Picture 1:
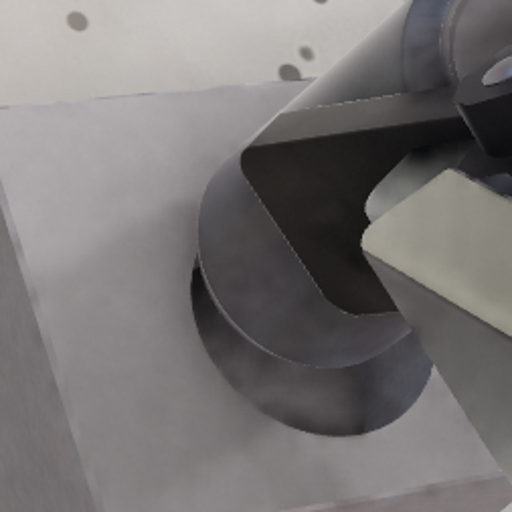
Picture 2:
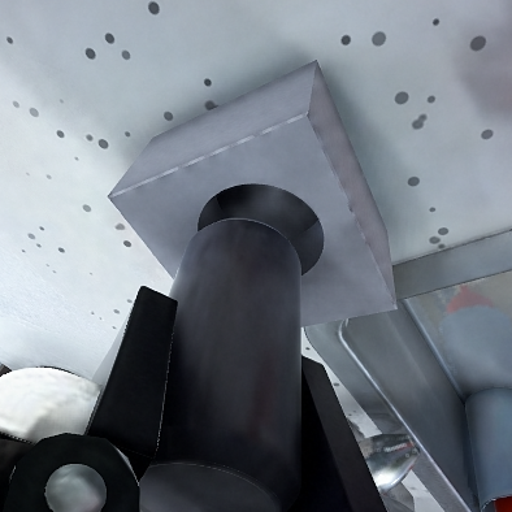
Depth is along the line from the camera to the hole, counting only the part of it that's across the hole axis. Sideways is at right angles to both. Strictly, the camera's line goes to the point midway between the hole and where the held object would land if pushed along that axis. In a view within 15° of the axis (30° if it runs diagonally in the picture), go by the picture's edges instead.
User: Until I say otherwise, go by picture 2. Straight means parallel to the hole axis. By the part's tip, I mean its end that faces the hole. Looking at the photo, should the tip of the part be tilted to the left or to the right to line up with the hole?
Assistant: To the right.
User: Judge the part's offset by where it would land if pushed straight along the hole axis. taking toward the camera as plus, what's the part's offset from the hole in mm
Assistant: -5.1 mm
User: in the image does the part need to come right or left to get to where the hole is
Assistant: right
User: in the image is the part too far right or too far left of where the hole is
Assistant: too far left
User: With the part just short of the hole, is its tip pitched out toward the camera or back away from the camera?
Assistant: Back away from the camera
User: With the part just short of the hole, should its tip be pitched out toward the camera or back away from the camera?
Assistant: Out toward the camera
